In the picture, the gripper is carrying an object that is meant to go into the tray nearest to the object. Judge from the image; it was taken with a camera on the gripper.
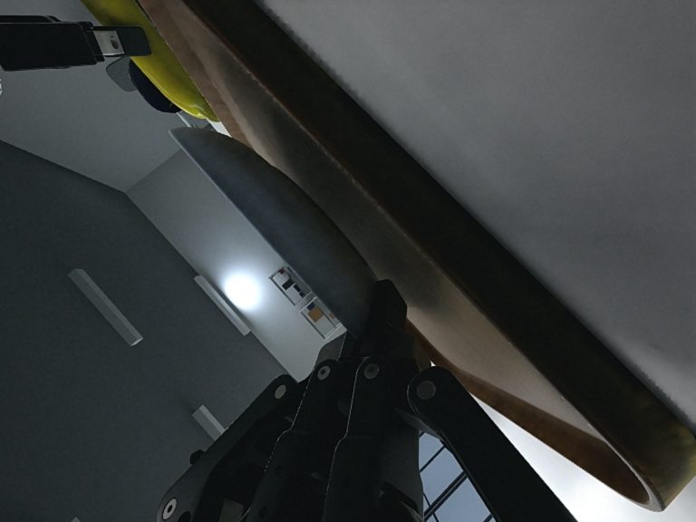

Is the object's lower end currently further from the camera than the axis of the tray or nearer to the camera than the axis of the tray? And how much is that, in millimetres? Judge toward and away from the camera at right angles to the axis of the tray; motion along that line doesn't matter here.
Unclear from this view: somewhere between 5.0 mm nearer and 16.0 mm further. A closer look or another angle would help.

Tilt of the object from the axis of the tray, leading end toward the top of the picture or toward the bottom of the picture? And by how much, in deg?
up, 1°

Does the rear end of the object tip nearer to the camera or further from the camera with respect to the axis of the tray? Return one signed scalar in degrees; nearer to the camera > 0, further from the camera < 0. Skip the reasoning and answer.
+2

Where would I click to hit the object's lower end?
(325, 236)

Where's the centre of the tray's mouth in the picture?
(331, 231)

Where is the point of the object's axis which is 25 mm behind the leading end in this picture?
(297, 261)

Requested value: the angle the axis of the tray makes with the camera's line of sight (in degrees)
82°

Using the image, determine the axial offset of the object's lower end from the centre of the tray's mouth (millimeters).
5.0 mm

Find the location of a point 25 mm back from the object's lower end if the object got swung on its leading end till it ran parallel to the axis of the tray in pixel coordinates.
(297, 261)

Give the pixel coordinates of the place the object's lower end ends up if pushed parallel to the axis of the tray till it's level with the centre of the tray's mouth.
(331, 232)
